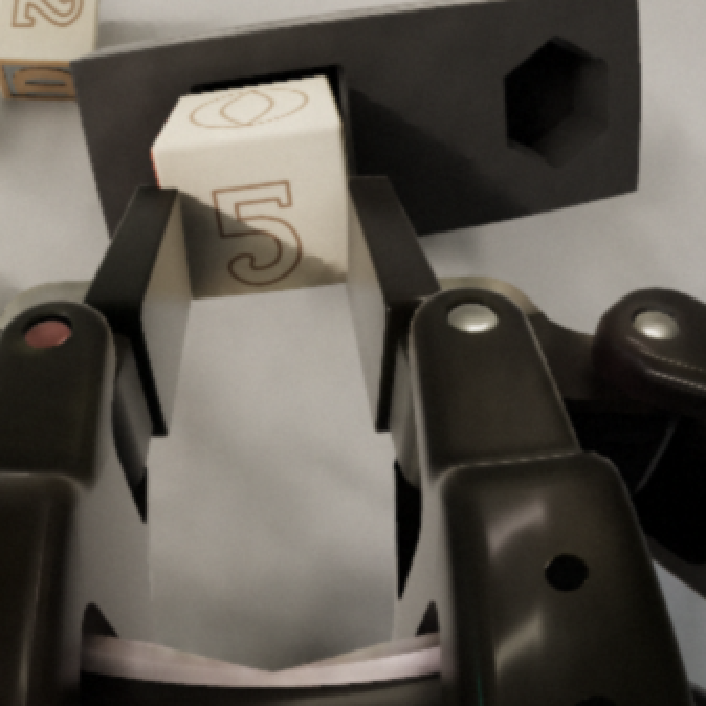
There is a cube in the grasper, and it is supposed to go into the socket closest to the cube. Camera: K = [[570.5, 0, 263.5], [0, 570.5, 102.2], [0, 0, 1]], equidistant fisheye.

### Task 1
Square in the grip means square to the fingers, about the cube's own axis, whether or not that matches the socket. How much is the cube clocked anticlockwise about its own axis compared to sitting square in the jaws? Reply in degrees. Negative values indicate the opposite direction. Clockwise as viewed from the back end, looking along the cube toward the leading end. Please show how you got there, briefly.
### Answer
Across its leading end, its midline runs from [193, 162] to [336, 142]
Square in the fingers, that would run from [192, 155] to [336, 149]
So it's rolled about 6° anticlockwise
Answer: 6

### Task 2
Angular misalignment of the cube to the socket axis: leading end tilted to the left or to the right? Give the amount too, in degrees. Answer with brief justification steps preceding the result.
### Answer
Leading end at [264, 152]
30 mm back along its center line: [259, 220]
If it were straight, that would be at [259, 207]
The difference has a component of 0.3 px to the left
At about 6.2 px/mm, that's 0.3 / 6.2 = 0.0 mm
Its back end leans asin(0.0 / 30) = 0° that way
Answer: 0°

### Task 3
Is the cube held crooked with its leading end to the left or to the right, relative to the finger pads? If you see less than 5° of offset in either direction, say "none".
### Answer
none

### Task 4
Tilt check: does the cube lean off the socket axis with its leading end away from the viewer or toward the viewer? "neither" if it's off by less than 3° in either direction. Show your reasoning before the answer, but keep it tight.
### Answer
Leading end at [264, 152]
30 mm back along its center line: [259, 220]
If it were straight, that would be at [259, 207]
The difference has a component of 13.3 px away from the viewer
At about 5.65 px/mm, that's 13.3 / 5.65 = 2.4 mm
Its back end leans asin(2.4 / 30) = 5° that way, so its leading end points toward the viewer
Answer: Toward
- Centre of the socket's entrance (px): [276, 147]
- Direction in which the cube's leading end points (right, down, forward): [0.03, -0.29, 0.96]
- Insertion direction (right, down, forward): [0.02, -0.21, 0.98]
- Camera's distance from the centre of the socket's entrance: 12.3 cm
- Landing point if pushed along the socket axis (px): [264, 148]
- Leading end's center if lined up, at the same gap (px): [276, 151]
